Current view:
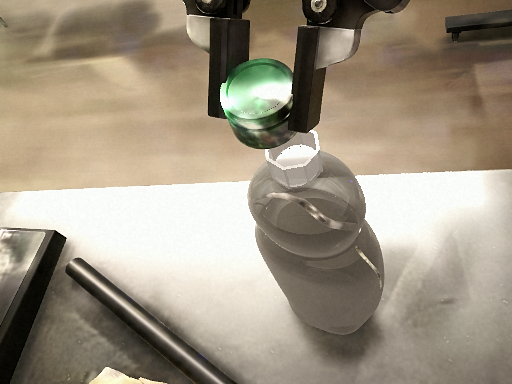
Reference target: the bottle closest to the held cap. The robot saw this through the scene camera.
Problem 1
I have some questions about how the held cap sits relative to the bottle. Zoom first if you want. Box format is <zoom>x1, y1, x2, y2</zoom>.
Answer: <zoom>190, 40, 360, 210</zoom>
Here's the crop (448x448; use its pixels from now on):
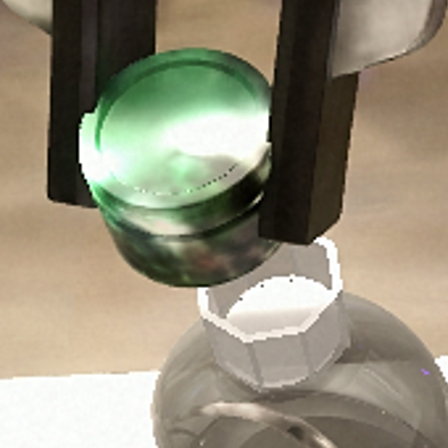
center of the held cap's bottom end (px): x=202, y=207
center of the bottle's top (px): x=267, y=278
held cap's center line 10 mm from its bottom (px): x=191, y=167
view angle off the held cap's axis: 38°
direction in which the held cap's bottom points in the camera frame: [0.19, 0.45, 0.87]
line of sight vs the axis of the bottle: 38°
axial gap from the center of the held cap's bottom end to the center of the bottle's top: 14.2 mm
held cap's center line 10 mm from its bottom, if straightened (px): x=189, y=164
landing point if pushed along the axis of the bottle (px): x=219, y=261

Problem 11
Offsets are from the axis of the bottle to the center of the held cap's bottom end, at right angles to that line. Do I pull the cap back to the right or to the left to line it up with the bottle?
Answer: right

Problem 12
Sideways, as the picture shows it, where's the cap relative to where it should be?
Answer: Too far left

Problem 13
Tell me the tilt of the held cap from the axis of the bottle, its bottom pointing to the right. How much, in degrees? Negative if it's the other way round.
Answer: -1

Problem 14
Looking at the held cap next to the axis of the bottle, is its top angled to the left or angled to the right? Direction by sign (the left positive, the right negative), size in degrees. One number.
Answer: -1

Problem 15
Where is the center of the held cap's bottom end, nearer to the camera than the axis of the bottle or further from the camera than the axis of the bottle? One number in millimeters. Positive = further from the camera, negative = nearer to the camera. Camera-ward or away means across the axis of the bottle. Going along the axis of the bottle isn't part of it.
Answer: 6.3

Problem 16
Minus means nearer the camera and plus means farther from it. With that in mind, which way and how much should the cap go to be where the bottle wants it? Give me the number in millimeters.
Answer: -6.3 mm

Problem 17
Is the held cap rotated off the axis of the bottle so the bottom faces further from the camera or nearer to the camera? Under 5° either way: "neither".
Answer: neither
